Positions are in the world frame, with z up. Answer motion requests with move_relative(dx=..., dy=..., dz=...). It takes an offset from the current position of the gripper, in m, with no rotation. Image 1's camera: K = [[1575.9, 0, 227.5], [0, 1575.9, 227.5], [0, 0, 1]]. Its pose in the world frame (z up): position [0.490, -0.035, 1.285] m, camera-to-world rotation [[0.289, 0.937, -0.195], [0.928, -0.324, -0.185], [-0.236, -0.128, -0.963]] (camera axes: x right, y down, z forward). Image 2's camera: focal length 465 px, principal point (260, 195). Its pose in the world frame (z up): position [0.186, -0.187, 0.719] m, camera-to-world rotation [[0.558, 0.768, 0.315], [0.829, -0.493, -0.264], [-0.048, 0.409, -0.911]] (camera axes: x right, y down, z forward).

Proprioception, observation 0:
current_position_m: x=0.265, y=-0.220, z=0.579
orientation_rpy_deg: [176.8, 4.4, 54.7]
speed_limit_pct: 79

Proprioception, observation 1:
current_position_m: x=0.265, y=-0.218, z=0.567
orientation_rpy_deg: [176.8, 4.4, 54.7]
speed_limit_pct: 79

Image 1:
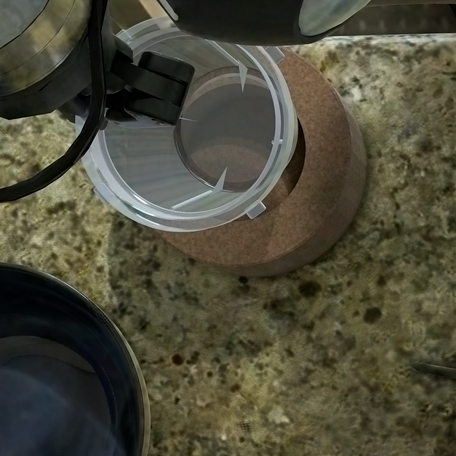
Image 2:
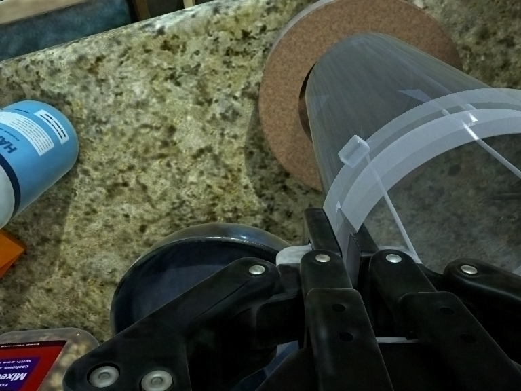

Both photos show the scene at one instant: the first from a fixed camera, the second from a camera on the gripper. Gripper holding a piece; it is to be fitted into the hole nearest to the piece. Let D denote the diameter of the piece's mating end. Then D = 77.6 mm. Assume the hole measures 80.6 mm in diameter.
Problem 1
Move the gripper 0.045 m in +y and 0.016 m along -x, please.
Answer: move_relative(dx=-0.016, dy=0.045, dz=0.000)

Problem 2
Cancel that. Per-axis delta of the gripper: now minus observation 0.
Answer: x=0.000, y=0.002, z=-0.012
